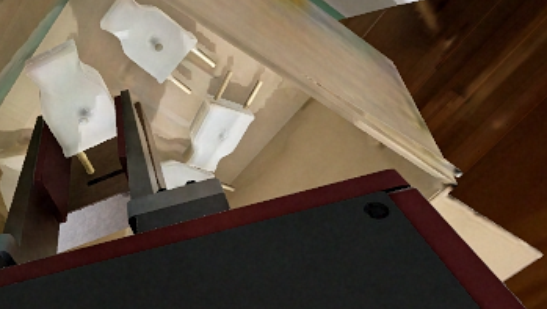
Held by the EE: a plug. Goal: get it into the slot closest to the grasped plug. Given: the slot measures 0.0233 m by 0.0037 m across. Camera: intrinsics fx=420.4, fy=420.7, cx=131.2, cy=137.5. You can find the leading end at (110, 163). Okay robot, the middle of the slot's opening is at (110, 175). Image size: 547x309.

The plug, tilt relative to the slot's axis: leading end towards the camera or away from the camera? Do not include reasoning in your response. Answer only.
Away

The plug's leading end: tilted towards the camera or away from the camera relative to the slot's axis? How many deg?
Away, 9 degrees

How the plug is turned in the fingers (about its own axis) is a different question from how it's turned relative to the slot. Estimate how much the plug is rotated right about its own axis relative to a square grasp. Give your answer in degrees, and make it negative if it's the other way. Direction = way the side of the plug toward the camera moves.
8

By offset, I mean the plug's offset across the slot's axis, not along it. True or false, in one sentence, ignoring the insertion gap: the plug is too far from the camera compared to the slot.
True, it is too far from the camera.

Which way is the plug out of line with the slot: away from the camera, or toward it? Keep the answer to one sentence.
It is out of line away from the camera.

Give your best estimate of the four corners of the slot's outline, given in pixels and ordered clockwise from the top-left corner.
(86, 182), (134, 163), (135, 168), (86, 186)

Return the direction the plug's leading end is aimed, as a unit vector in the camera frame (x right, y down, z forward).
[0.35, 0.70, 0.62]

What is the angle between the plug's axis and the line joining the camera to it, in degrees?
50 degrees

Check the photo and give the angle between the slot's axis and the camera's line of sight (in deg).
58 degrees

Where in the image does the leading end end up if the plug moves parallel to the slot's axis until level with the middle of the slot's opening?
(111, 165)

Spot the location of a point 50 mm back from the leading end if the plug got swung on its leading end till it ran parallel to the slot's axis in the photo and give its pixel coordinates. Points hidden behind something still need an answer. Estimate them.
(60, 68)
